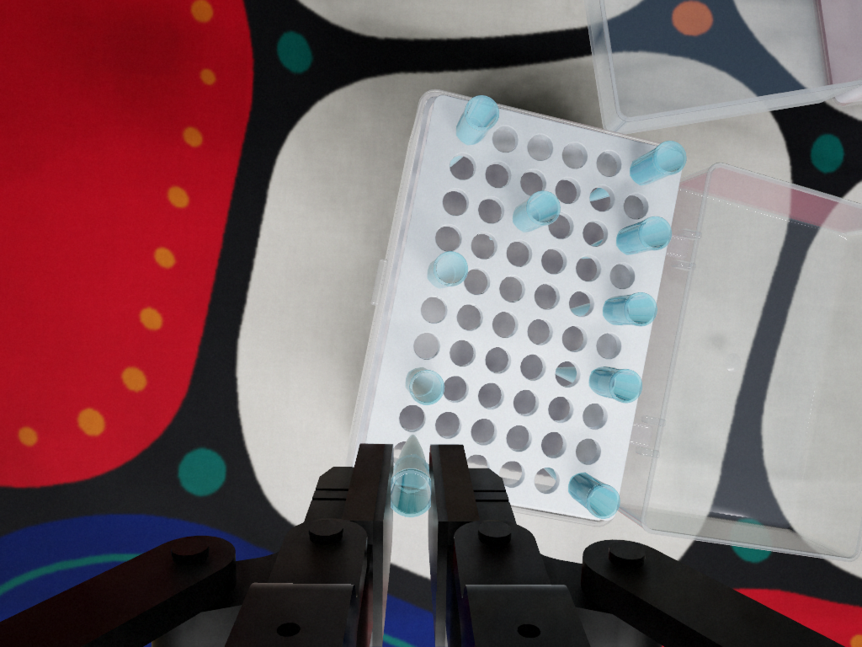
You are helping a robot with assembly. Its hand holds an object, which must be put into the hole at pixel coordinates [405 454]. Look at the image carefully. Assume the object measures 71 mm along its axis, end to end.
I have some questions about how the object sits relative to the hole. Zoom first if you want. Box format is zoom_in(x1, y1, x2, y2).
zoom_in(360, 380, 460, 480)
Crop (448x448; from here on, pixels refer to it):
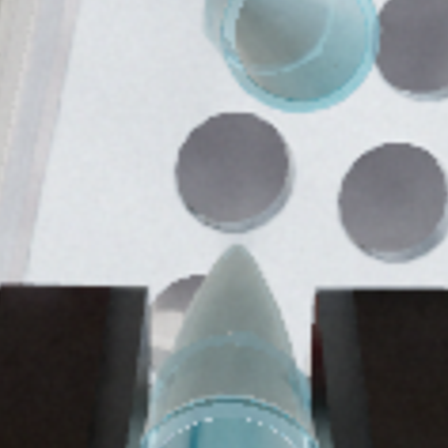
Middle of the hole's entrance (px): (202, 333)
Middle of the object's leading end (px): (236, 255)
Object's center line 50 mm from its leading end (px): (231, 409)
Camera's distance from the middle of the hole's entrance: 21.9 cm
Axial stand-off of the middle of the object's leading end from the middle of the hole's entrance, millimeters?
Can't tell exactly from nearly end-on: about 0 to 19 mm. A side view would help.
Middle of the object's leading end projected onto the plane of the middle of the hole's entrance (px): (236, 254)
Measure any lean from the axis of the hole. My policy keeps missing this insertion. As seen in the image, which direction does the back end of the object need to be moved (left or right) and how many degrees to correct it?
Right, 5.7 degrees
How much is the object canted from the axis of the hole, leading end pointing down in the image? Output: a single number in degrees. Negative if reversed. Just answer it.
-0.2
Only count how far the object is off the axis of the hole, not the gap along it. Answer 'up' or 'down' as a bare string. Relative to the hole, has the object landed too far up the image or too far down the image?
up
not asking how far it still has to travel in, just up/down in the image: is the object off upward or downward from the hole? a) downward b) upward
b
